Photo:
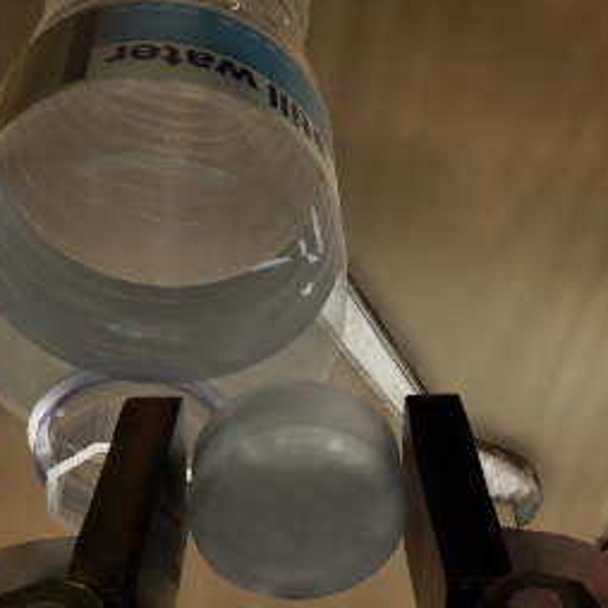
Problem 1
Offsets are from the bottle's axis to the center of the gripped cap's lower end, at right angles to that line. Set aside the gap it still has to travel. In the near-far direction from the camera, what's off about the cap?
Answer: It's too near the camera.
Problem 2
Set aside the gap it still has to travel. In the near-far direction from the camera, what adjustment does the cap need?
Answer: Move it farther from the camera.
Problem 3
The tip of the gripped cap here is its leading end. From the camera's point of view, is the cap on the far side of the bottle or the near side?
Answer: The near side
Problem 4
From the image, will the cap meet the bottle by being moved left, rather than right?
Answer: Yes
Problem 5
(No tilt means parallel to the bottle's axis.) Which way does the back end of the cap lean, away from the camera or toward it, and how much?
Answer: Toward the camera, 6.7 degrees.
